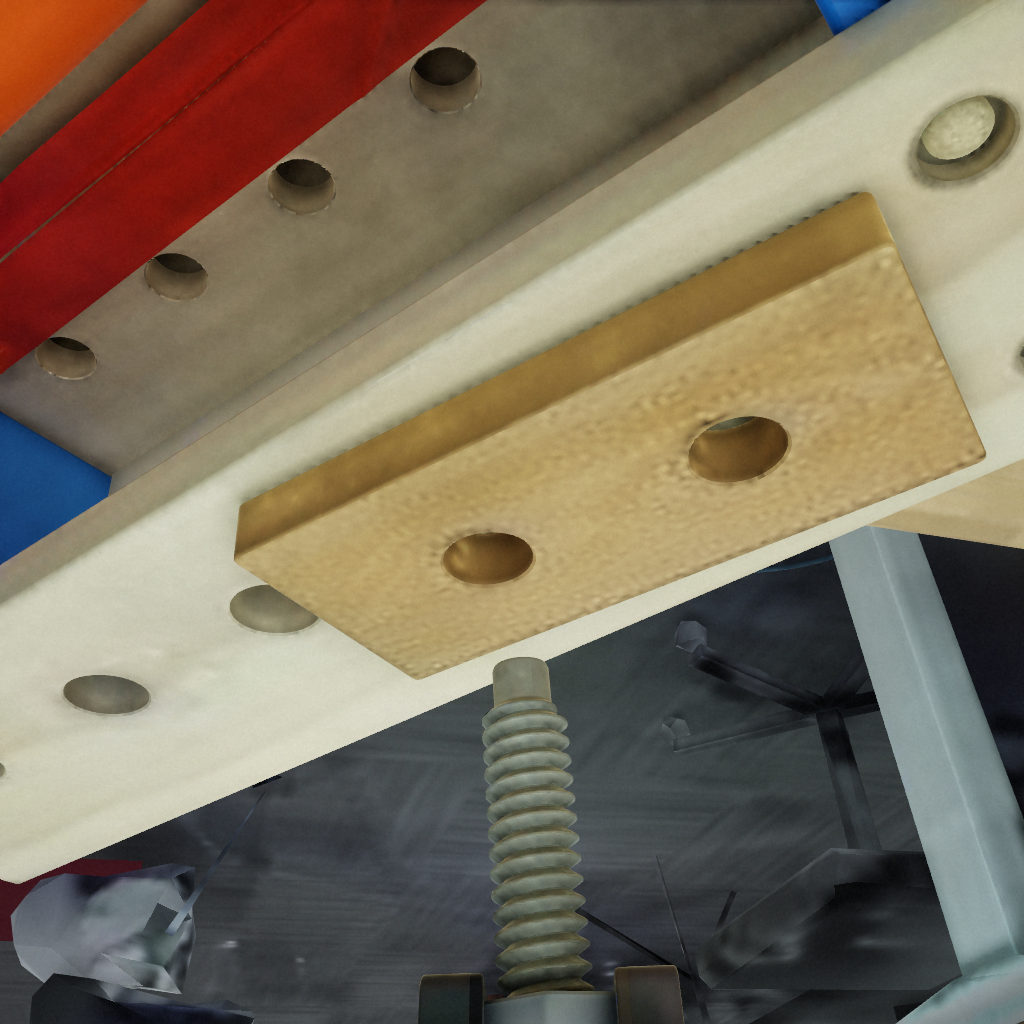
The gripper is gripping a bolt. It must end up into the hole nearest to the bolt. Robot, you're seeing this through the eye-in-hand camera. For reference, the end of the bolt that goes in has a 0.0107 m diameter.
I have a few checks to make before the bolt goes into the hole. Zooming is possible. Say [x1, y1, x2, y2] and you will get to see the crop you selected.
[180, 400, 730, 950]
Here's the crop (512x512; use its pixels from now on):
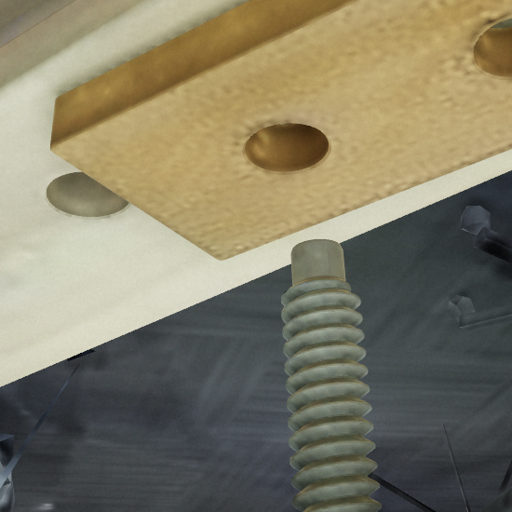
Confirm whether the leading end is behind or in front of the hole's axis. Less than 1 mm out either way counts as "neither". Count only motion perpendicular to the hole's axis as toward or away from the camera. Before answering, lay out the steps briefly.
Leading end at (316,248), hole at (287,149)
Gap along the axis ≈ 13.2 mm
Pushed straight in, it lands at (309,171)
Its miss has a component of 22.9 px away from the viewer
Scale that way ≈ 3.88 px/mm
Offset = 22.9 / 3.88 = 5.9 mm
Final answer: behind
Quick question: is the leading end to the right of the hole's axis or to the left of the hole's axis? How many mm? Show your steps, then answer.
Leading end at (316,248), hole at (287,149)
Gap along the axis ≈ 13.2 mm
Pushed straight in, it lands at (309,171)
Its miss has a component of 20.9 px to the right
Scale that way ≈ 6.81 px/mm
Offset = 20.9 / 6.81 = 3.1 mm
Final answer: 3.1 mm right
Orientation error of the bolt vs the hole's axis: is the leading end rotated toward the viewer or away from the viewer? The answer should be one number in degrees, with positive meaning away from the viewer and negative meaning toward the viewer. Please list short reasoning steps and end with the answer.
If it were straight, the bolt would be seen about 60° from end-on
It's seen about 66° from end-on
Its tail end leans 66 - 60 = 6° away from the viewer, so its leading end points toward the viewer
Final answer: -6
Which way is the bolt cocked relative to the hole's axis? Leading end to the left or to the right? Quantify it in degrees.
0°
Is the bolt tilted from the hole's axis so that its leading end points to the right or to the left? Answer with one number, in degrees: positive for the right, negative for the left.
0
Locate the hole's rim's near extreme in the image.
(284,124)
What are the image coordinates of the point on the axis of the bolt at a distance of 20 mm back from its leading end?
(327,388)
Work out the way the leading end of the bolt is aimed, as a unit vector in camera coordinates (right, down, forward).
[-0.07, -0.85, 0.53]
